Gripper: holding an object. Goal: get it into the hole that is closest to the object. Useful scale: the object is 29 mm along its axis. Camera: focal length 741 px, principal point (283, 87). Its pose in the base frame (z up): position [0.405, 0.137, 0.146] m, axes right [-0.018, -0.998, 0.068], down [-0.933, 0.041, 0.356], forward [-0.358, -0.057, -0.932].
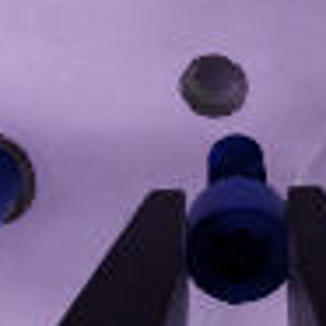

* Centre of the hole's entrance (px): (213, 87)
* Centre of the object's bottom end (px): (236, 157)
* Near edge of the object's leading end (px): (236, 131)
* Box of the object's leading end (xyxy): [208, 132, 263, 183]
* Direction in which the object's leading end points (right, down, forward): [-0.06, -0.31, 0.95]
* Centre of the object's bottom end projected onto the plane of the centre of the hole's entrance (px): (234, 86)
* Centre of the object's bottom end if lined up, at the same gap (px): (209, 159)
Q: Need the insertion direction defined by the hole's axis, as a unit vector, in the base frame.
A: [0.00, 0.00, -1.00]
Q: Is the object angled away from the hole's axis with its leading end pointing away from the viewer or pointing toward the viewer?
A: Away
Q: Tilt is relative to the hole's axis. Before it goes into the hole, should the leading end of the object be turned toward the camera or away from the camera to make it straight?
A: toward
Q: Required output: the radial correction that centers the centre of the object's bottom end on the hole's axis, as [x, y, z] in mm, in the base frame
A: [0.0, 3.9, 0.0]
